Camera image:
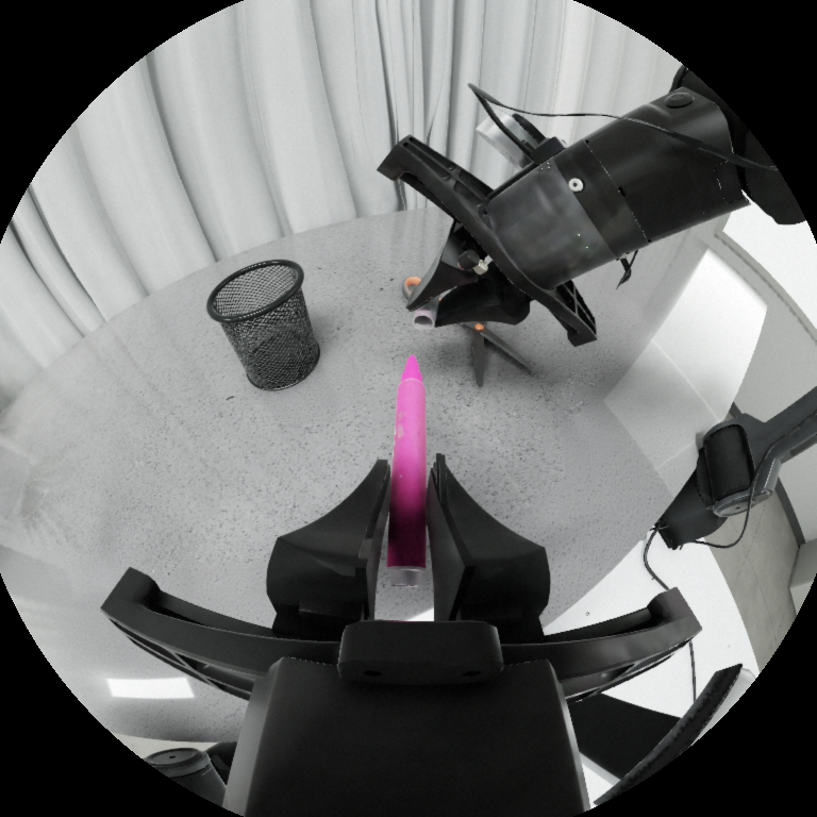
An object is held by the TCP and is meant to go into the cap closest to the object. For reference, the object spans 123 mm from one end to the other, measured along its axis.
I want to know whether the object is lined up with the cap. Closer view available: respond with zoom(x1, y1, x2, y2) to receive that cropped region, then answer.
zoom(360, 280, 500, 420)
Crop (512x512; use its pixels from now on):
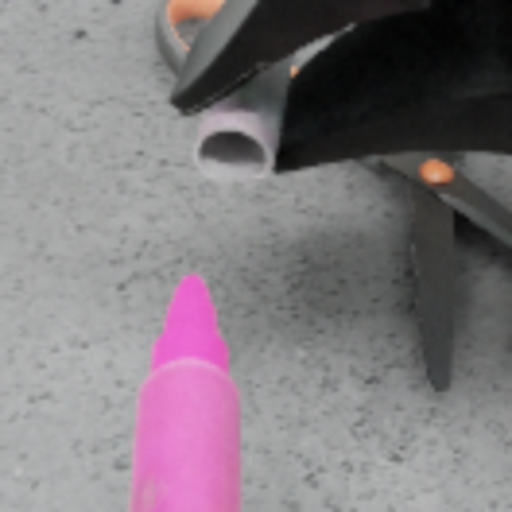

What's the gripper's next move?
Tilt the object's tail end 8° left and 8° farther from the camera, pivoting on its leading end. Shift the object 2 mm right and 4 mm farther from the camera. Then slide it straight in.
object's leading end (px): (192, 276)
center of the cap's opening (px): (232, 156)
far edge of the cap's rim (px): (226, 179)
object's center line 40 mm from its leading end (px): (186, 476)
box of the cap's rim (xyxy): [198, 130, 266, 180]
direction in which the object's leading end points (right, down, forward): [0.03, -0.80, 0.61]
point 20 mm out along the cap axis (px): (215, 234)
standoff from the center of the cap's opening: 34 mm
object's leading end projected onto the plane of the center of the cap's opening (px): (223, 138)
